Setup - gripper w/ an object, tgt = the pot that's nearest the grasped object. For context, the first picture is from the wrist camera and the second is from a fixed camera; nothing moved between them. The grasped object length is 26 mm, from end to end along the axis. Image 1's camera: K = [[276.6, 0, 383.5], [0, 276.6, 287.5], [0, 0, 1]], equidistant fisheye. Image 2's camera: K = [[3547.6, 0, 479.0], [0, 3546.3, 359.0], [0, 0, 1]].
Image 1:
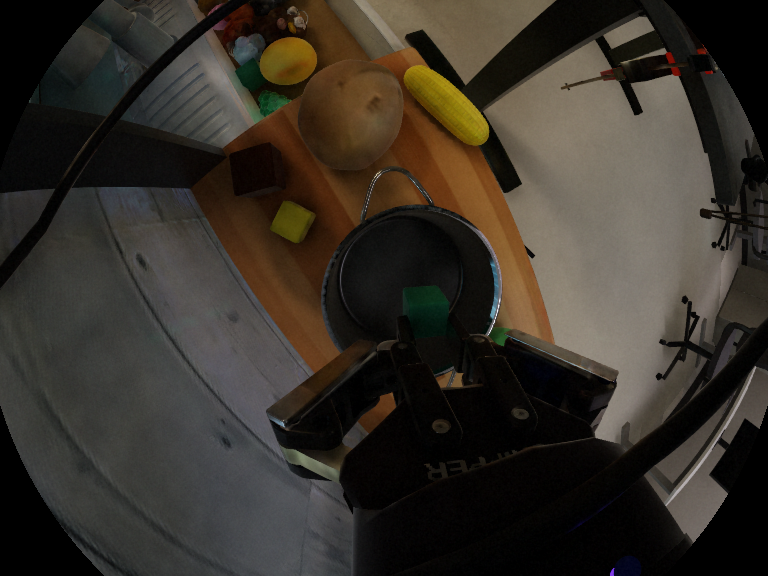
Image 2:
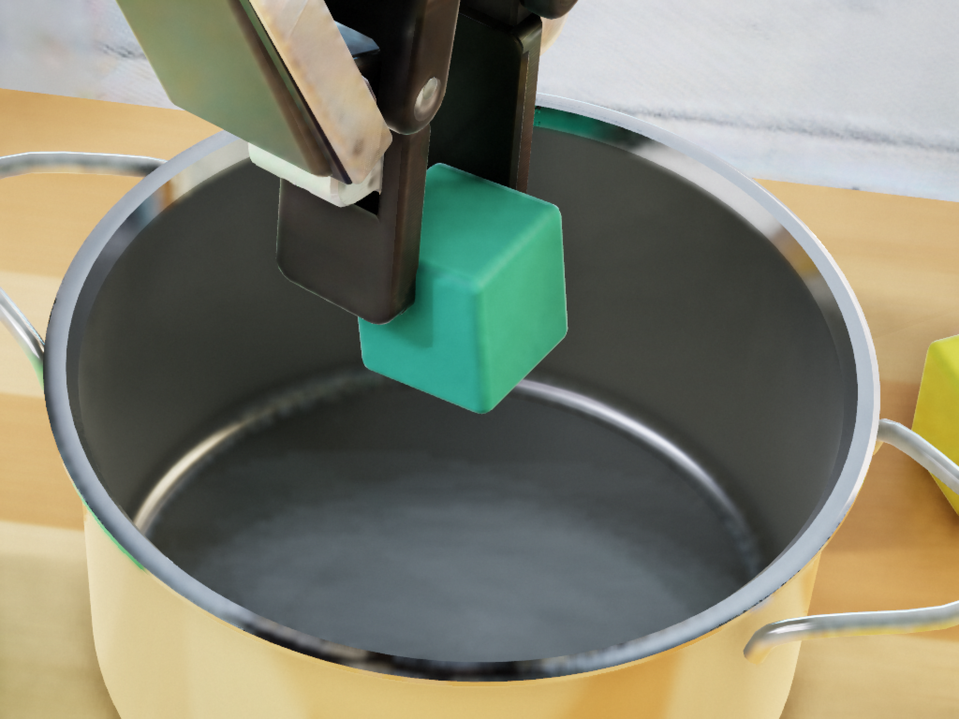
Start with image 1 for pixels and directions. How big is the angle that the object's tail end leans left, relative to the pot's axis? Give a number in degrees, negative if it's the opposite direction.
0.3

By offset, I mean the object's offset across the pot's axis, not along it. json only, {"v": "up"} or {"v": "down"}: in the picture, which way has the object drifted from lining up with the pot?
{"v": "up"}

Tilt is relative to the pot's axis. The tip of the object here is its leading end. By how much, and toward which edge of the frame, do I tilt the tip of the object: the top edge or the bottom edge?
8.3° toward the bottom edge

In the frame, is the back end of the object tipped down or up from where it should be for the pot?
down
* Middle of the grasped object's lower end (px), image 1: (420, 302)
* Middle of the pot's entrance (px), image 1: (418, 302)
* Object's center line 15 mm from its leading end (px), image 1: (425, 312)
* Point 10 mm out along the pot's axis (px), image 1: (421, 307)
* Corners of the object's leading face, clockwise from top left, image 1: (402, 287), (437, 284), (436, 315), (402, 318)
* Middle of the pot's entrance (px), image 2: (463, 357)
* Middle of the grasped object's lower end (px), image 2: (466, 353)
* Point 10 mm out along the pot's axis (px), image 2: (466, 311)
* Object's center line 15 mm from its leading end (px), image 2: (459, 277)
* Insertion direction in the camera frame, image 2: [-0.05, 0.70, 0.71]
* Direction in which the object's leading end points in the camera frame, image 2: [0.06, 0.77, 0.64]
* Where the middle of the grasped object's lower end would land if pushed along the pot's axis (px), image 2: (465, 362)
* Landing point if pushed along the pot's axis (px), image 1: (419, 301)

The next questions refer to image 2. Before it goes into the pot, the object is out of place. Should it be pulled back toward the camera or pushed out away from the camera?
Pushed out

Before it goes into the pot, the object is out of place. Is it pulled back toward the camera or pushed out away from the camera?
Pulled back
